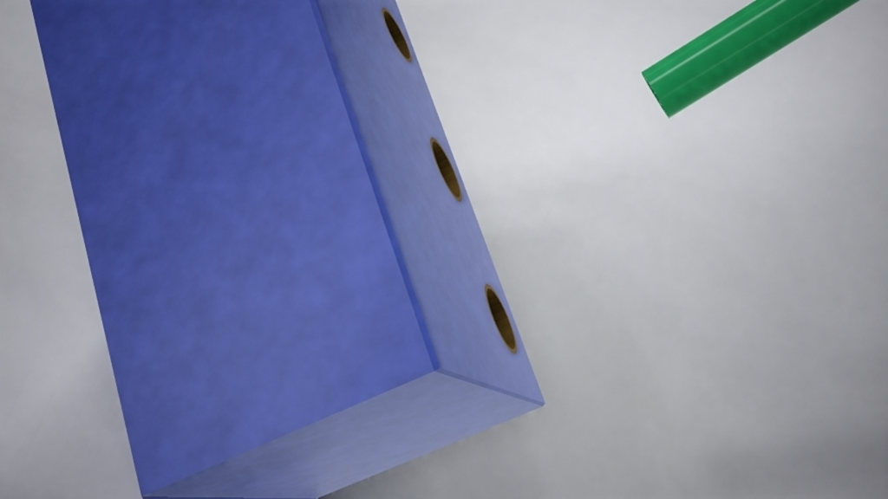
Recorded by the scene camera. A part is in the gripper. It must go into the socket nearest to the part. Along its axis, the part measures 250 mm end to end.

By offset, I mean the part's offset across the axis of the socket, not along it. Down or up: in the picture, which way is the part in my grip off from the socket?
down
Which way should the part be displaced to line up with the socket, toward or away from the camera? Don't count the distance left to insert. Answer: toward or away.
toward
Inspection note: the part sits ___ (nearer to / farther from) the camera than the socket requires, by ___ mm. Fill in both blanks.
Farther from, 1 mm
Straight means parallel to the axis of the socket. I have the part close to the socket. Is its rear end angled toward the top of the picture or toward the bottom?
Top
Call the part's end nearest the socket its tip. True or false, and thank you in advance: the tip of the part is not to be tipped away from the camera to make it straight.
False
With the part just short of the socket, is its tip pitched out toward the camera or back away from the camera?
Out toward the camera
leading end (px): x=655, y=95
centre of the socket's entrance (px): x=446, y=169
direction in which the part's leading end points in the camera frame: [-0.84, 0.50, 0.21]
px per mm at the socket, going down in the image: 6.1
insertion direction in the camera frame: [-0.88, 0.40, 0.24]
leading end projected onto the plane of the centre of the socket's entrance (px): x=457, y=188
